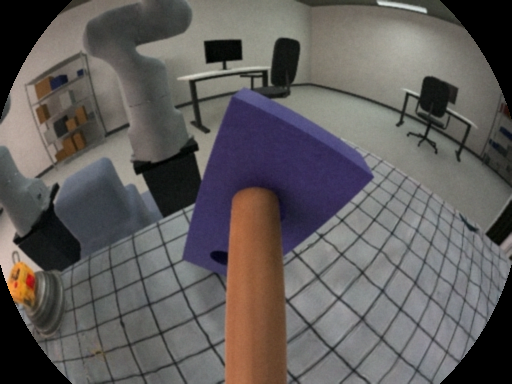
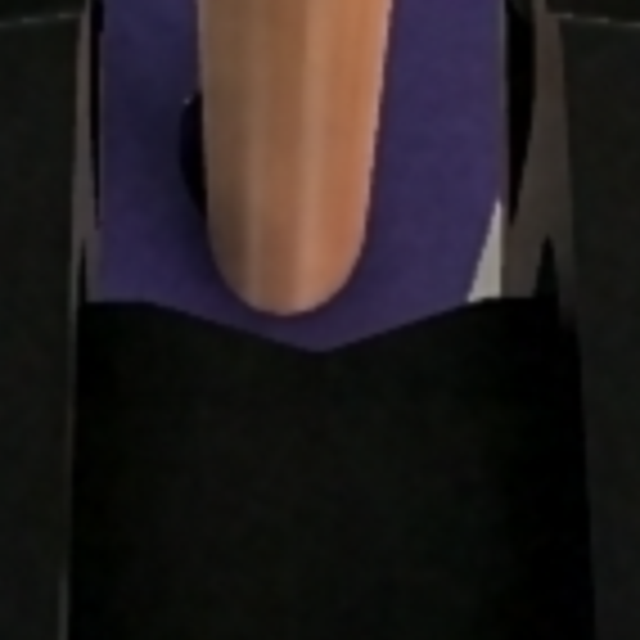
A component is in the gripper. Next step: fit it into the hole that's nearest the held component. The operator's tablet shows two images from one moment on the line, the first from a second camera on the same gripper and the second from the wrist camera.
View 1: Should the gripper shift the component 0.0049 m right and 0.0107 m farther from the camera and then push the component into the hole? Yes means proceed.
No. Swing the component's back end 10° left and 11° closer to the camera, pivoting on its leading end. Then make that move, and guide it straight in.

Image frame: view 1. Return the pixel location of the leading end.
[255, 200]

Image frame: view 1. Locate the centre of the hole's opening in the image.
[262, 211]

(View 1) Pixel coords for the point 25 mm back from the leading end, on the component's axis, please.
[255, 245]

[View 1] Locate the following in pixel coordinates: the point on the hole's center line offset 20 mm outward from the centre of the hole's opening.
[257, 239]

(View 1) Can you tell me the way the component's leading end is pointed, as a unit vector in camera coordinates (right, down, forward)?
[0.00, -0.80, 0.60]

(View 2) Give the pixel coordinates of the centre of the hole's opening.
[265, 137]

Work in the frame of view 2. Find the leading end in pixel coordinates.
[287, 220]

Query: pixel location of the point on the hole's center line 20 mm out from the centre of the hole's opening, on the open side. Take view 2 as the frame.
[285, 110]

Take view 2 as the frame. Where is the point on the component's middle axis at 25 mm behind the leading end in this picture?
[289, 149]

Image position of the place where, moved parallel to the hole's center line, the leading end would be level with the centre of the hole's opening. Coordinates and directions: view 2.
[283, 223]

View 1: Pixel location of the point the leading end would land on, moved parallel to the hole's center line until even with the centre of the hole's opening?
[256, 196]

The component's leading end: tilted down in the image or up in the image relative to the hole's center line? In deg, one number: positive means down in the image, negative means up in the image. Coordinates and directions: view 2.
12

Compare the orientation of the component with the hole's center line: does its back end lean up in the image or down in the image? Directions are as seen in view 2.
Up

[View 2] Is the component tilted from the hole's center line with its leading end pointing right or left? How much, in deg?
9° right
